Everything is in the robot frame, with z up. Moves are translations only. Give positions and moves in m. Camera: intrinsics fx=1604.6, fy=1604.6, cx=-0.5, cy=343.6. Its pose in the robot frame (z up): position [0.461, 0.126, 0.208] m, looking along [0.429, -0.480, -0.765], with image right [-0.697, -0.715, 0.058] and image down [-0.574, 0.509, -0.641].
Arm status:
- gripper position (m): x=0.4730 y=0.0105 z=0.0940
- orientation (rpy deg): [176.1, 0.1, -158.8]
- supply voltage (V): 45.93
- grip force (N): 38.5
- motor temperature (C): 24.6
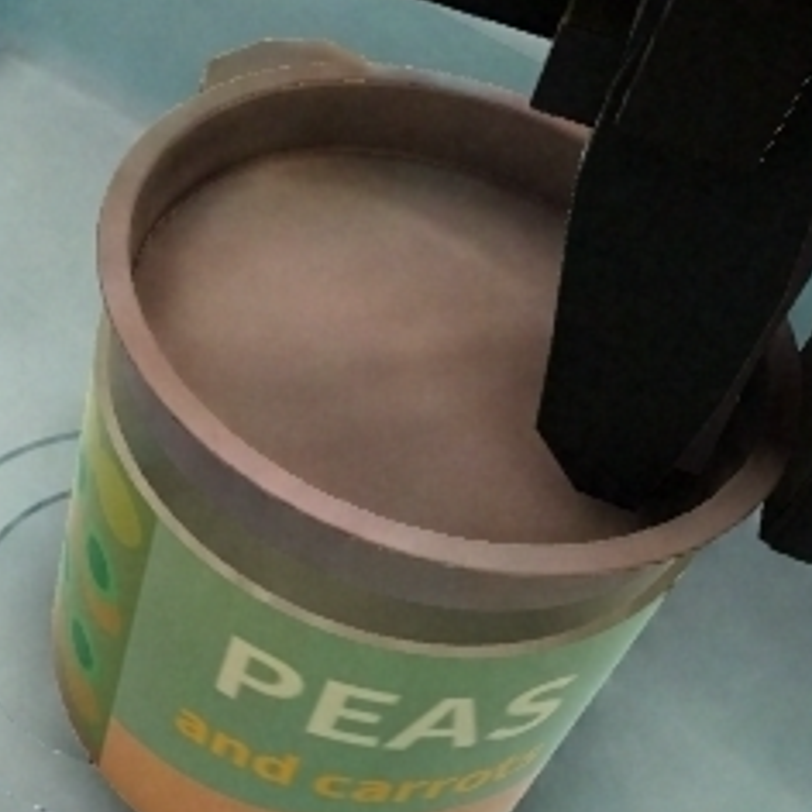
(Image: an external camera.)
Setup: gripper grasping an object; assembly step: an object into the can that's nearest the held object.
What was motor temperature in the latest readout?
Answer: 24.6 C
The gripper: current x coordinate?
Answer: 0.4730
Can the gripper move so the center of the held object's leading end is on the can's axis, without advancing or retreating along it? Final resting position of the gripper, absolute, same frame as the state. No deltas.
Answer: x=0.4732 y=0.0097 z=0.0940
